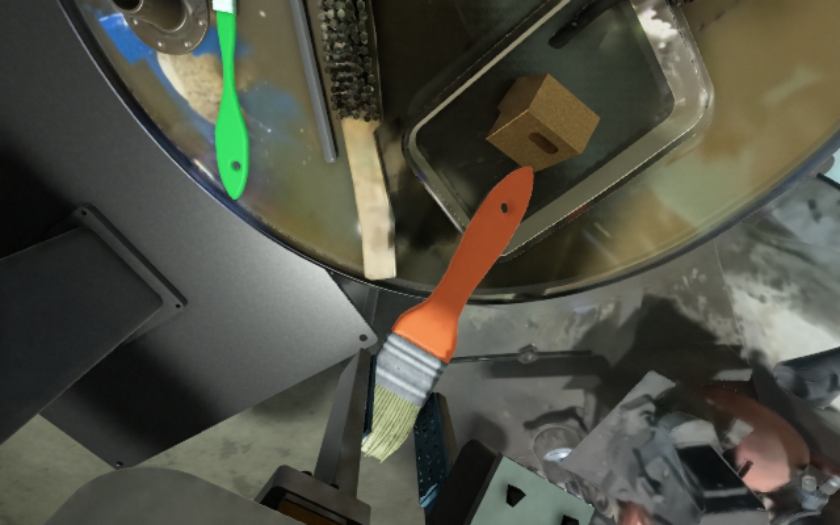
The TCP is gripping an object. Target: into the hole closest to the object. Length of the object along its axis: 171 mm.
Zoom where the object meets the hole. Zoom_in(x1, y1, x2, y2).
zoom_in(410, 40, 600, 230)
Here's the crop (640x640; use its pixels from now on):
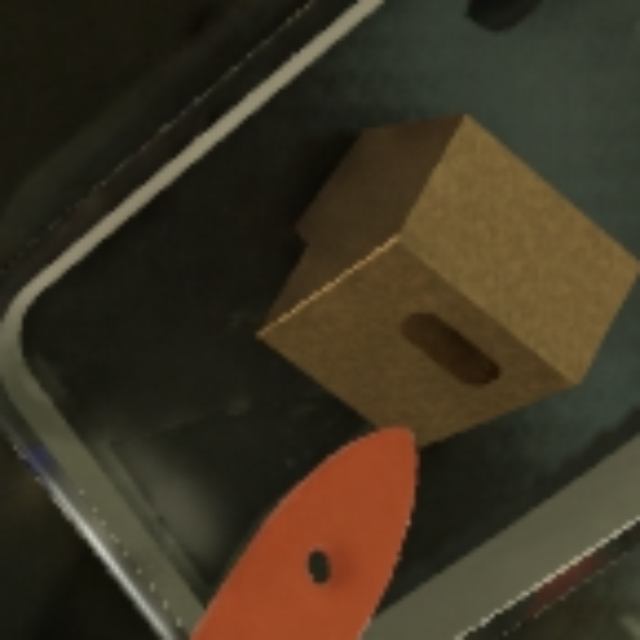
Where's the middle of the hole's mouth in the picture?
(449, 349)
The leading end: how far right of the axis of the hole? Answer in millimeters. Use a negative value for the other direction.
-0.4
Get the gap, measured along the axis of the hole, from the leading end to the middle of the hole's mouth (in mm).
15.4
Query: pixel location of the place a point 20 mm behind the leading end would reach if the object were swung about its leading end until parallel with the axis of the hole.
(343, 536)
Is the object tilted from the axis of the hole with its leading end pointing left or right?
Right
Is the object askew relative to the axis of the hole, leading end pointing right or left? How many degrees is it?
2° right
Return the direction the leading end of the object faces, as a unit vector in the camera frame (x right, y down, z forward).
[0.53, -0.84, 0.10]
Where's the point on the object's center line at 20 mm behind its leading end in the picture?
(337, 535)
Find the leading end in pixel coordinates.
(400, 432)
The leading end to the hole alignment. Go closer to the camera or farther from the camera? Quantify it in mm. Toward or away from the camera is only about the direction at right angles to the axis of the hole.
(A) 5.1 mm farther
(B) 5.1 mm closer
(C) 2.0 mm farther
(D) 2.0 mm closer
D
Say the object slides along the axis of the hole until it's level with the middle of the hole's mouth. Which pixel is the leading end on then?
(443, 354)
